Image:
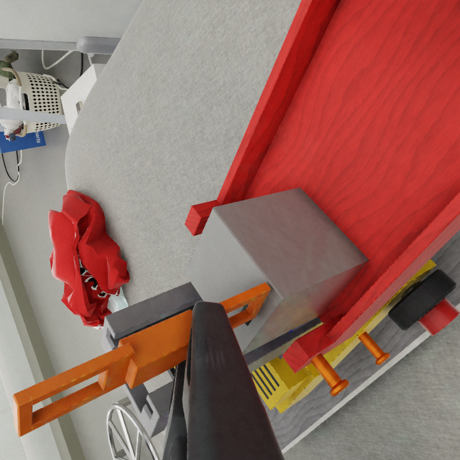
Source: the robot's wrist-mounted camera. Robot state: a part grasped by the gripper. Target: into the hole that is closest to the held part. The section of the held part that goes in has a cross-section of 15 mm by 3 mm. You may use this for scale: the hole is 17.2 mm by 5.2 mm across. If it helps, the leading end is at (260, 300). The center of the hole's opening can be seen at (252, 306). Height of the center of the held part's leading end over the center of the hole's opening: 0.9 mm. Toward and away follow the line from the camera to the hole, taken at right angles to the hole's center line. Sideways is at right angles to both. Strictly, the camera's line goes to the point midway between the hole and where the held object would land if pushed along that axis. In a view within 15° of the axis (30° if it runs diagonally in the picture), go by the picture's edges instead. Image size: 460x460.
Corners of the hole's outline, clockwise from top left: (257, 284), (267, 297), (247, 326), (238, 314)
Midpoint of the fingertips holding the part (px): (186, 321)
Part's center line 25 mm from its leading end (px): (197, 330)
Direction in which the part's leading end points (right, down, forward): [0.75, -0.24, 0.62]
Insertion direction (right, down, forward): [0.77, -0.21, 0.61]
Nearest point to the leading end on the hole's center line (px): (250, 307)
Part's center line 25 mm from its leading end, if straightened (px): (195, 328)
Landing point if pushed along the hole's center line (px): (262, 299)
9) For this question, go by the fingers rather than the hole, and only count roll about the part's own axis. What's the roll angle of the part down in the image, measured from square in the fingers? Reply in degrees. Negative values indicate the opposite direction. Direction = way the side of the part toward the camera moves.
1
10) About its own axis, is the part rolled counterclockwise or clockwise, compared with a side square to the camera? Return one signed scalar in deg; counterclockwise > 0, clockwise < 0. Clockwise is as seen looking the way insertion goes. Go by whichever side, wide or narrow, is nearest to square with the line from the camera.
24
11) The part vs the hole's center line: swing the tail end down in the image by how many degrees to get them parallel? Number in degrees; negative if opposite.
-2
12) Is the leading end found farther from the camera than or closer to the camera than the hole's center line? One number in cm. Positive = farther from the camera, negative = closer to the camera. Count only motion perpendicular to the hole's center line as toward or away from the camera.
-0.63
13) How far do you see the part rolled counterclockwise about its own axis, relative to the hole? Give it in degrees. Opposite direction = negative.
4
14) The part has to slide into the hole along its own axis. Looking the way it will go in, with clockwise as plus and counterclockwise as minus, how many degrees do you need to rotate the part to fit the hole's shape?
+4°
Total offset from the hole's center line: 0.64 cm
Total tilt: 2°
